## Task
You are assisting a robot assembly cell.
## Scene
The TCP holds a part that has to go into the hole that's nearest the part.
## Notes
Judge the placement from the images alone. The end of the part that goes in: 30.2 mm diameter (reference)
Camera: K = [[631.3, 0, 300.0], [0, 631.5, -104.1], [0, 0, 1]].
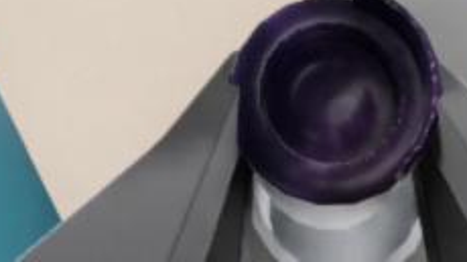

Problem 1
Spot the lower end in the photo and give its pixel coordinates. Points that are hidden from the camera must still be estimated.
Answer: (328, 145)
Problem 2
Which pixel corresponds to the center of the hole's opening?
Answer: (339, 176)
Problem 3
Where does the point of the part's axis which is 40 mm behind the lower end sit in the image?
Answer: (330, 95)
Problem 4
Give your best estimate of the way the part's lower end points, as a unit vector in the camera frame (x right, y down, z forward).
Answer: [0.03, 0.52, 0.85]
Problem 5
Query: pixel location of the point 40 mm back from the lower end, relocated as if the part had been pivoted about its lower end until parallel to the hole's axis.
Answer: (322, 74)
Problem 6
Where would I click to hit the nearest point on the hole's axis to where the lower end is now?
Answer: (338, 164)
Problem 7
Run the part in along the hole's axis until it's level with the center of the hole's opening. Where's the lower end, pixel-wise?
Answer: (329, 158)
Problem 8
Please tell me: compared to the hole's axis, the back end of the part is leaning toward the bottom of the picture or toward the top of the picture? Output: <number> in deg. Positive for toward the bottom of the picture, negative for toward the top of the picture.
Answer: 4.6
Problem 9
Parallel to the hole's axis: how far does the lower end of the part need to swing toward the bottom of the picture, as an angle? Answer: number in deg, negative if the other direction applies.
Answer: 4.6
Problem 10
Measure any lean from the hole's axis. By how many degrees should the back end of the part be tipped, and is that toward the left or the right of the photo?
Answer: 1.6°, toward the left.
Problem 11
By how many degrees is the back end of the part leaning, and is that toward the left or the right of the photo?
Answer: 1.6°, toward the right.
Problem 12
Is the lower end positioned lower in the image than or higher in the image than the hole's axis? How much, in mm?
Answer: Higher, 3.7 mm
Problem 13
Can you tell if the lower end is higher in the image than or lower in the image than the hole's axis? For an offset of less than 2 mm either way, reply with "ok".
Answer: Higher
